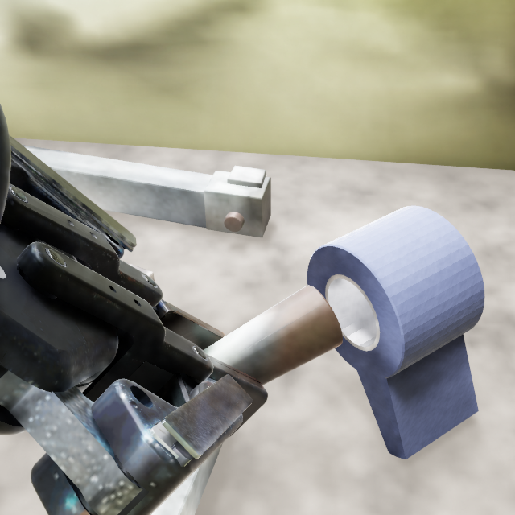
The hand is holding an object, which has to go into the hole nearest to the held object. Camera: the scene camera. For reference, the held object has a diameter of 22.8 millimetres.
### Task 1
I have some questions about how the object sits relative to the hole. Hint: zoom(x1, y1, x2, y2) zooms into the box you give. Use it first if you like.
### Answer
zoom(220, 230, 440, 450)
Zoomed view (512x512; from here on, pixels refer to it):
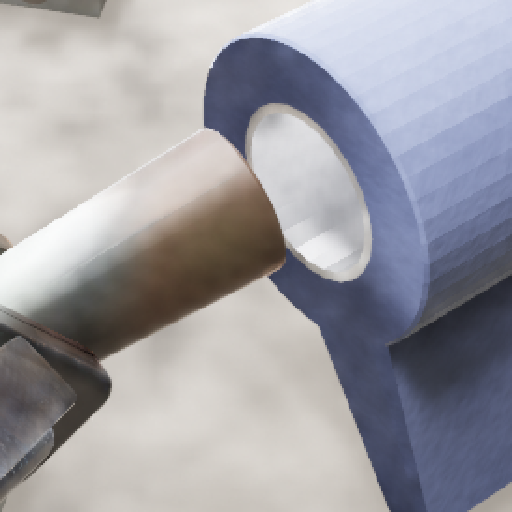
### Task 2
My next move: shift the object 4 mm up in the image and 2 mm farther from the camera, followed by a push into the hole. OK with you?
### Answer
No. That move goes the wrong way. Tilt the object's back end 2° up in the image and 12° closer to the camera, pivoting on its leading end. Shift the object 4 mm down in the image and 2 mm farther from the camera. Then push it straight in.
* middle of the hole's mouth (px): (306, 193)
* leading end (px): (243, 197)
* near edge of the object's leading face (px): (264, 186)
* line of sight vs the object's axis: 73°
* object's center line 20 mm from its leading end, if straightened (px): (131, 256)
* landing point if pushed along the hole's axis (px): (300, 166)
